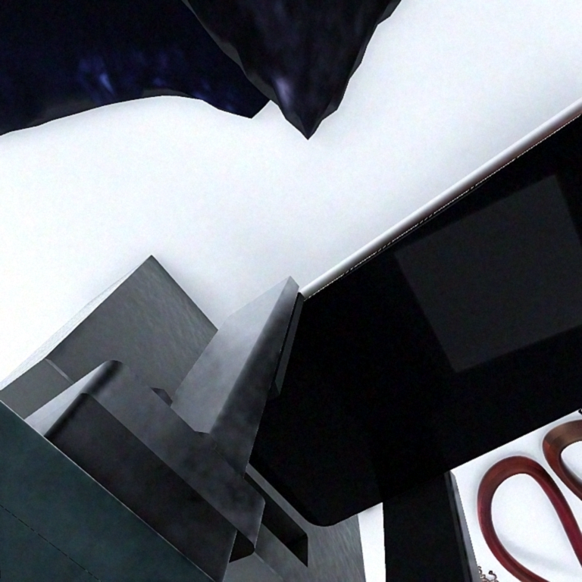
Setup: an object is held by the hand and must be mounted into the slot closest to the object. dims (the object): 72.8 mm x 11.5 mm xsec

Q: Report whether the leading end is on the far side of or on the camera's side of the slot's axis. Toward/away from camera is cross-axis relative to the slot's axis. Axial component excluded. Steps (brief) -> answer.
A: Leading end at (253, 453), slot at (243, 486)
Gap along the axis ≈ 7.6 mm
Pushed straight in, it lands at (235, 463)
Its miss has a component of 2.5 px away from the camera
Scale that way ≈ 1.64 px/mm
Offset = 2.5 / 1.64 = 1.5 mm
Final answer: Far side
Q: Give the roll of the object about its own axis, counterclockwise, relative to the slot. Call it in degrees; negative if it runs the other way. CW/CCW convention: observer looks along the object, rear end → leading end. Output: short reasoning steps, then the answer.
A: Across its leading end, its midline runs from (185, 384) to (313, 514)
Matched to the slot, that would run from (185, 385) to (313, 512)
So it's rolled about 1° clockwise
Final answer: -1
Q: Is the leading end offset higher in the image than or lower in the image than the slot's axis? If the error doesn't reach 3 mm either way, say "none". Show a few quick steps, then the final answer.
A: Leading end at (253, 453), slot at (243, 486)
Gap along the axis ≈ 7.6 mm
Pushed straight in, it lands at (235, 463)
Its miss has a component of 24.1 px up in the image
Scale that way ≈ 3.14 px/mm
Offset = 24.1 / 3.14 = 7.7 mm
Final answer: Higher
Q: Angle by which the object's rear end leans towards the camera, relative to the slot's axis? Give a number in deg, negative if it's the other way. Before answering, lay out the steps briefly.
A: If it were straight, the object would be seen about 61° from end-on
It's seen about 58° from end-on
Its rear end leans 61 - 58 = 3° towards the camera, so its leading end points away from the camera
Final answer: 3
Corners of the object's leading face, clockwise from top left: (191, 374), (313, 500), (312, 528), (180, 395)
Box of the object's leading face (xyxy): [180, 374, 313, 528]
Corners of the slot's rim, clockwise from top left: (173, 398), (308, 535), (307, 568), (161, 424)
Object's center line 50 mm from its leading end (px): (380, 381)
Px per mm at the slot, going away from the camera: 1.7
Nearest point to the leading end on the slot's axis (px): (261, 476)
